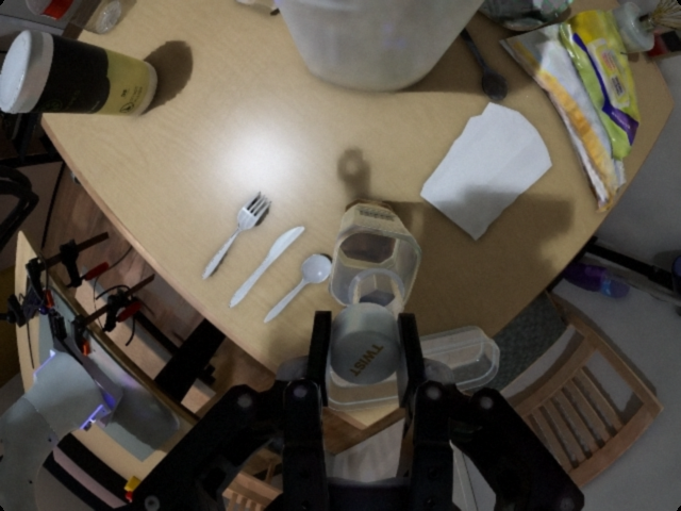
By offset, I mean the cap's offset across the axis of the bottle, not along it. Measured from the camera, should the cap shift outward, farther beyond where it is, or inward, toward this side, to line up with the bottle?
Inward

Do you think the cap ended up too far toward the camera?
No

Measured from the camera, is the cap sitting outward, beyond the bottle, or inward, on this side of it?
Outward

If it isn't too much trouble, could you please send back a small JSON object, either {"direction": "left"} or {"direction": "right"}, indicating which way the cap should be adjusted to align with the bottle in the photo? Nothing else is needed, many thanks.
{"direction": "right"}
